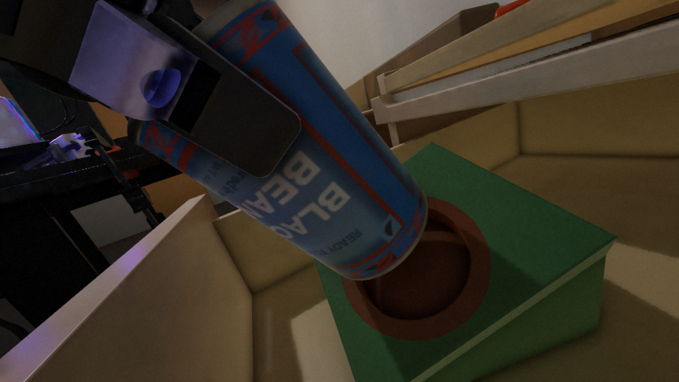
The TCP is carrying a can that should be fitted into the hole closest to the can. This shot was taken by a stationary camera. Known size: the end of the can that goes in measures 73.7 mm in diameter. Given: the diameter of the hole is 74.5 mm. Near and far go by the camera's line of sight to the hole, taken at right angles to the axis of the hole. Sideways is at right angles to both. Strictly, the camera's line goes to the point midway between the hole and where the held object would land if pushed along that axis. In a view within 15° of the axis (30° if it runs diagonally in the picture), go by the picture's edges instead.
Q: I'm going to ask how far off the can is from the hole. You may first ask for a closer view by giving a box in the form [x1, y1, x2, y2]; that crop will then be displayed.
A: [270, 90, 530, 350]
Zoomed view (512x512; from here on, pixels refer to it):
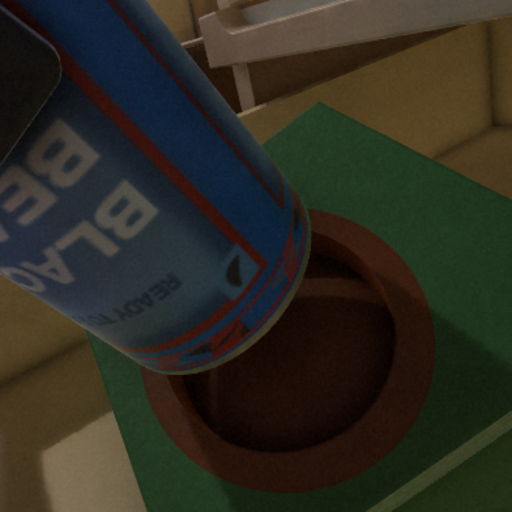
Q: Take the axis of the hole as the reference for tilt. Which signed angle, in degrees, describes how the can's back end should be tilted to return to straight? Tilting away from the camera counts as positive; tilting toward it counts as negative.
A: -10.9°
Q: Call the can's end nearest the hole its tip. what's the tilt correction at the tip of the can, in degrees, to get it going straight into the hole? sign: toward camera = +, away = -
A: -10.9°
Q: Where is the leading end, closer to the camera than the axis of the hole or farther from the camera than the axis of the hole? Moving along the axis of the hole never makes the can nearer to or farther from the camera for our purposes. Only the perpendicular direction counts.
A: farther
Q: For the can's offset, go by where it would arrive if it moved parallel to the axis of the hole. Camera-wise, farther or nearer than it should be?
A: Farther
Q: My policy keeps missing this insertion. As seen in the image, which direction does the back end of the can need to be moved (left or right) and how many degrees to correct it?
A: Right, 7.5 degrees
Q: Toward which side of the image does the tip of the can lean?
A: Right
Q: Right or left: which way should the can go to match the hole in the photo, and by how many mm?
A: Right, 3.9 mm
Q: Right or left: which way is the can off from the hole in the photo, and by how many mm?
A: Left, 3.9 mm
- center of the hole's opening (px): (262, 322)
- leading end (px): (201, 262)
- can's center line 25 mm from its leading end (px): (153, 217)
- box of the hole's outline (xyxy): [162, 227, 395, 452]
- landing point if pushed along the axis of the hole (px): (226, 294)
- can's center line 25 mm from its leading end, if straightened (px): (167, 218)
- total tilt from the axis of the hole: 13.2°
